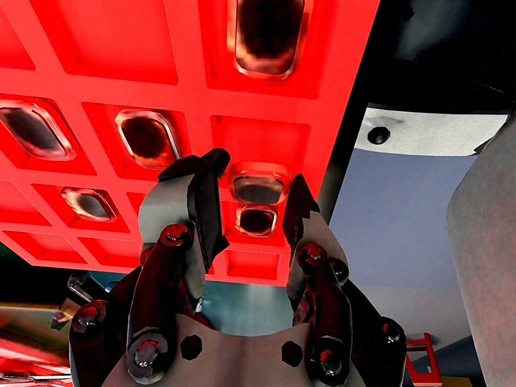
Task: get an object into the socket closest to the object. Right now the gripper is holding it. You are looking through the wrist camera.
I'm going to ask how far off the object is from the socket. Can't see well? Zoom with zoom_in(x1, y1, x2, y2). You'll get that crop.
zoom_in(160, 90, 330, 260)
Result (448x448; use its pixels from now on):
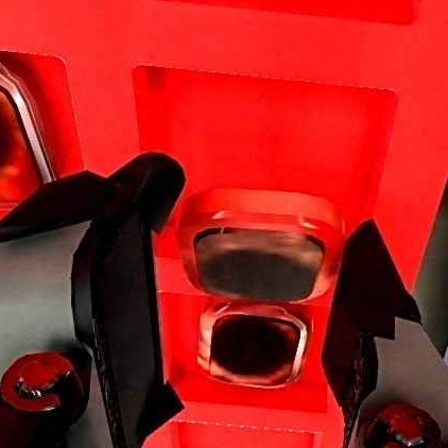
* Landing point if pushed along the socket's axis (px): (263, 195)
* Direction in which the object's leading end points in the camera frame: [0.06, -0.91, 0.41]
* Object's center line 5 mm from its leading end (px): (259, 251)
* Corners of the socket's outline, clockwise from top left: (131, 64), (408, 89), (357, 276), (146, 258)
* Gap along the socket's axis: 11.5 mm
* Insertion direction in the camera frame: [0.05, -0.72, 0.69]

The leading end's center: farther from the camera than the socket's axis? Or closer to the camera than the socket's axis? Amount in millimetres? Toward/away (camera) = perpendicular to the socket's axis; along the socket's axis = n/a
3.1 mm farther

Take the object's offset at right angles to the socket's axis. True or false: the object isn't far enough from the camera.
False
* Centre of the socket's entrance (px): (260, 184)
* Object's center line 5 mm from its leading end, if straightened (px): (259, 247)
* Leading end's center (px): (260, 230)

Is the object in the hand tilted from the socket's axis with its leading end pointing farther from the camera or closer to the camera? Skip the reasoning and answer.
Closer

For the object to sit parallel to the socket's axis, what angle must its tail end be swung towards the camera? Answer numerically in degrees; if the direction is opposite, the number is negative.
19
